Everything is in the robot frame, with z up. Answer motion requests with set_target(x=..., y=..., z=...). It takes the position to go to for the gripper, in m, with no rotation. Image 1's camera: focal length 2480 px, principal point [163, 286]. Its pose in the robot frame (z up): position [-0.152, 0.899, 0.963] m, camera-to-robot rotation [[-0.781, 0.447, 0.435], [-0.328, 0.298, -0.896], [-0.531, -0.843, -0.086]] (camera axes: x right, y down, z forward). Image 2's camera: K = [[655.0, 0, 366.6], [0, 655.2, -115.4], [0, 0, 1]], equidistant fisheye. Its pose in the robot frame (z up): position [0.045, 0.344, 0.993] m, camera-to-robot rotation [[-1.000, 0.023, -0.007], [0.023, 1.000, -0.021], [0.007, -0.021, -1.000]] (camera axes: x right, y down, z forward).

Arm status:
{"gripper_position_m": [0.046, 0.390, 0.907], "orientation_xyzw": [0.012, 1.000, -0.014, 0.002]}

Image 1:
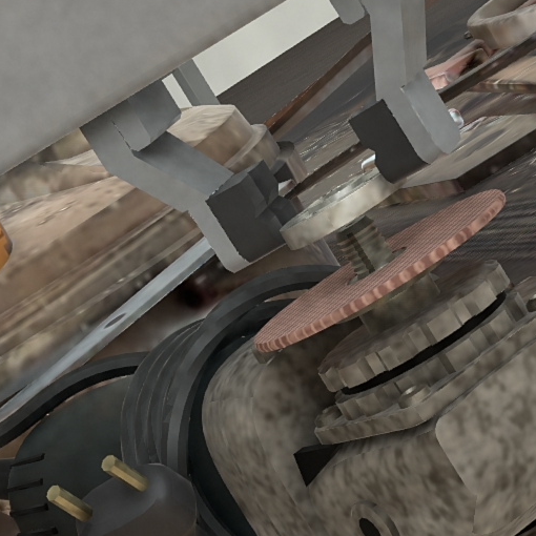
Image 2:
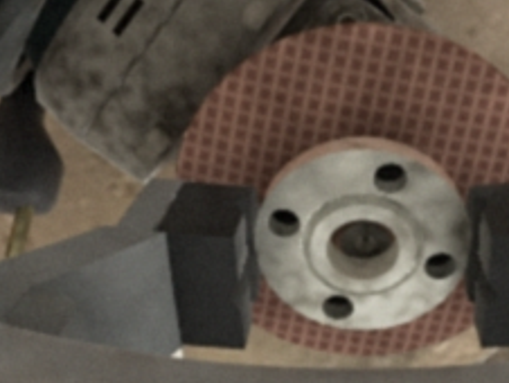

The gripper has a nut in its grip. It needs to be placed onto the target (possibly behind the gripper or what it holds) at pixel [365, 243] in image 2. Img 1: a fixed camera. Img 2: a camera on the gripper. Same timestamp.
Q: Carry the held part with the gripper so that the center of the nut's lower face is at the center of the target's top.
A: set_target(x=0.046, y=0.393, z=0.905)

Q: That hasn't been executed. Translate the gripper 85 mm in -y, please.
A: set_target(x=0.046, y=0.305, z=0.907)
